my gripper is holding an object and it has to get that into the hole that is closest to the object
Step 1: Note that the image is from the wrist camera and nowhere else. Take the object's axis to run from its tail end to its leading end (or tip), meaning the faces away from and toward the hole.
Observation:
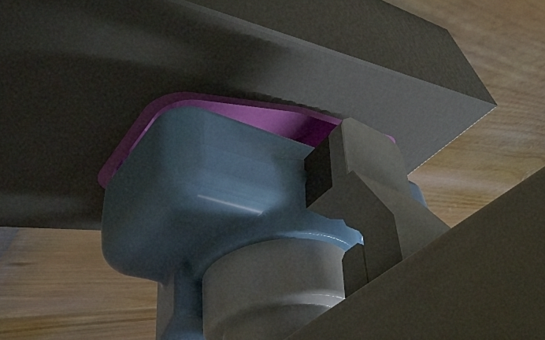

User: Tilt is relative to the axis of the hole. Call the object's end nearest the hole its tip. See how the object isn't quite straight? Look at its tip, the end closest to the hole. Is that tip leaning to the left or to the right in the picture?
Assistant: Right
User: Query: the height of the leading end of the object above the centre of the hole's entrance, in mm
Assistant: 16.0 mm
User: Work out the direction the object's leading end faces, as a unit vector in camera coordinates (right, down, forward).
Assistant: [-0.13, -0.70, 0.70]
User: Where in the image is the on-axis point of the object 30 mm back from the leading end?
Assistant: [280, 296]
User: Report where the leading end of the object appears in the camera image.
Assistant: [266, 192]
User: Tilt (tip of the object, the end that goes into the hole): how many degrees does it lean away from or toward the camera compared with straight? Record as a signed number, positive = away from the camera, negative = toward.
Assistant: 7°
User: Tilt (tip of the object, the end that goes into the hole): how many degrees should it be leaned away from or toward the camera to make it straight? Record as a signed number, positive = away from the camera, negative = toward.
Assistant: -7°
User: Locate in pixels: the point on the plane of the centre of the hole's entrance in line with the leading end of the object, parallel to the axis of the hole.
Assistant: [253, 146]
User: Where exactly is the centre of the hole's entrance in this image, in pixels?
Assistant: [255, 167]
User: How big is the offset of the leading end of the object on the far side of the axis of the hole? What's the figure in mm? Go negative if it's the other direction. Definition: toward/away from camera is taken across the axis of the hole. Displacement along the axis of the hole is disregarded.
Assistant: -12.6
